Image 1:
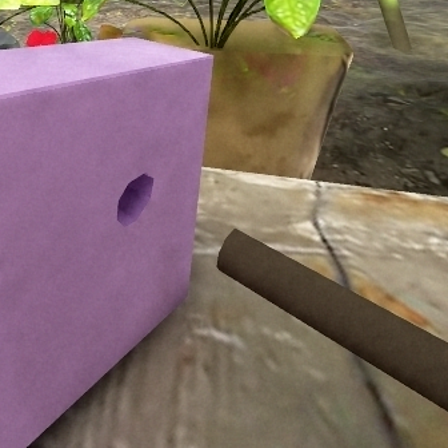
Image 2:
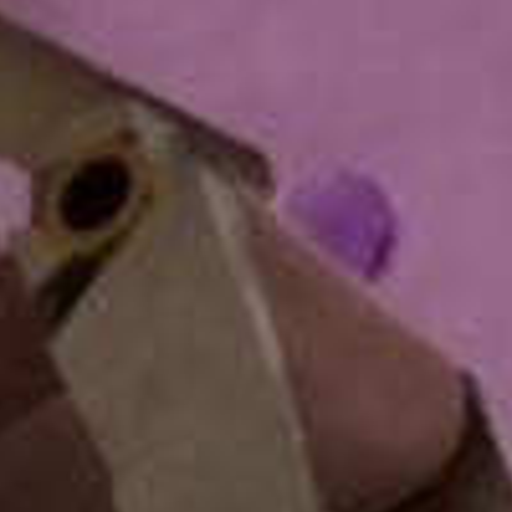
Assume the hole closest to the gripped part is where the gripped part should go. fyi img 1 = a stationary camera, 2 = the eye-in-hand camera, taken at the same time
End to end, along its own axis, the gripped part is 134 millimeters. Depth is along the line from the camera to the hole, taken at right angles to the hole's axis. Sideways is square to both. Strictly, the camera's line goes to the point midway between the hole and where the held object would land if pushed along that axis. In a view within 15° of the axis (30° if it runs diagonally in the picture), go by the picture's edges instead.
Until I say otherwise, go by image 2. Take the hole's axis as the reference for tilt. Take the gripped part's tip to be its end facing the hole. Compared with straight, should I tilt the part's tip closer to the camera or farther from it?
Farther from the camera.
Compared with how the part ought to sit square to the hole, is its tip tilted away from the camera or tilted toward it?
Toward it
